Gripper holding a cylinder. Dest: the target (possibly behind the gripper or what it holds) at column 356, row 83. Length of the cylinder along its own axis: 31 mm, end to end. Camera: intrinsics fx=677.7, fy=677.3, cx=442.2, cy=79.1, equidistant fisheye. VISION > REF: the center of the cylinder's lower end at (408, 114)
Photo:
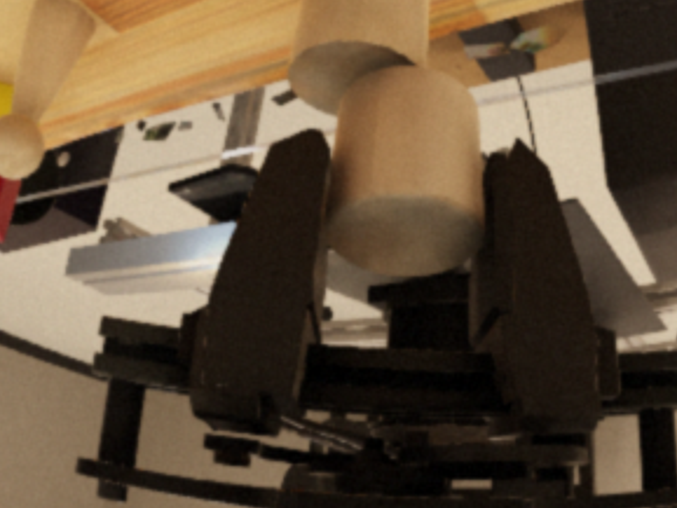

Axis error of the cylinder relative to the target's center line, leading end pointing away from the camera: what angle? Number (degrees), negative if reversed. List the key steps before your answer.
If it were straight, the cylinder would be seen about 58° from end-on
It's seen about 47° from end-on
Its tail end leans 58 - 47 = 11° towards the camera, so its leading end points away from the camera
Answer: 11
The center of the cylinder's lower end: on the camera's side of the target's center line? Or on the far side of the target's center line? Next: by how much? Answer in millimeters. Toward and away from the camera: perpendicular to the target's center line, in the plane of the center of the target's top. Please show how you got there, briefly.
Leading end at (408, 114), target at (356, 83)
Gap along the axis ≈ 3.6 mm
Pushed straight on, it lands at (409, 99)
Its miss has a component of 11.1 px away from the camera
Scale that way ≈ 2.7 px/mm
Offset = 11.1 / 2.7 = 4.1 mm
Answer: Far side, 4.1 mm
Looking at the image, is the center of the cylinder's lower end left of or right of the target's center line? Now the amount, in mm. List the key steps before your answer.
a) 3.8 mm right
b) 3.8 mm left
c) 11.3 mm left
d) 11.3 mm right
Leading end at (408, 114), target at (356, 83)
Gap along the axis ≈ 3.6 mm
Pushed straight on, it lands at (409, 99)
Its miss has a component of 54.8 px right
Scale that way ≈ 4.84 px/mm
Offset = 54.8 / 4.84 = 11.3 mm
Answer: d
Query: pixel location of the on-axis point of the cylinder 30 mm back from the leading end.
(403, 237)
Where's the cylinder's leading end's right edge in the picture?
(478, 119)
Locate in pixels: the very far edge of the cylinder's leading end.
(403, 157)
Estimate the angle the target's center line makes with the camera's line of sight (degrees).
56°
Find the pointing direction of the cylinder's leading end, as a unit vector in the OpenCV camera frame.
[0.00, -0.70, 0.72]
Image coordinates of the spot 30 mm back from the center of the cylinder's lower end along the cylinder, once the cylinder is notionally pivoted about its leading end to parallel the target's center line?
(401, 250)
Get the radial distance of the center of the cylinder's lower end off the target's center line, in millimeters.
12.0 mm
